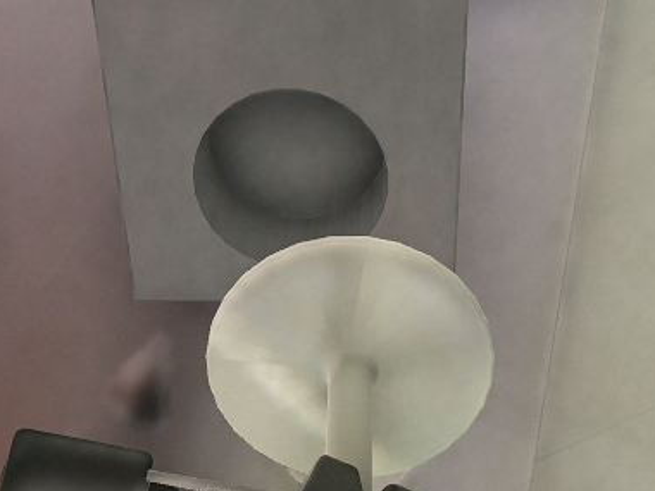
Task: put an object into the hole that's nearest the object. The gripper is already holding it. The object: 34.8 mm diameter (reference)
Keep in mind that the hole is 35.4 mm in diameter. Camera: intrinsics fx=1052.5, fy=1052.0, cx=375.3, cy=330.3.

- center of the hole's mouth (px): (290, 182)
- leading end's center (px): (350, 360)
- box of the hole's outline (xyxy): [192, 88, 388, 267]
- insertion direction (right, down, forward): [0.00, -0.54, 0.84]
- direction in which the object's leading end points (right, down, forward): [-0.01, -0.54, 0.84]
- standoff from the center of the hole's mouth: 69 mm
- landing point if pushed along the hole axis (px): (356, 142)
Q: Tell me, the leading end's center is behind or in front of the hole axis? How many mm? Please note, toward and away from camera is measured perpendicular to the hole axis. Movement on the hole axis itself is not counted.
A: in front, 9 mm
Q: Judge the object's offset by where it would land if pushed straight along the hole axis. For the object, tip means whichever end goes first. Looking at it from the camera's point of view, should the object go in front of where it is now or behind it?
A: behind
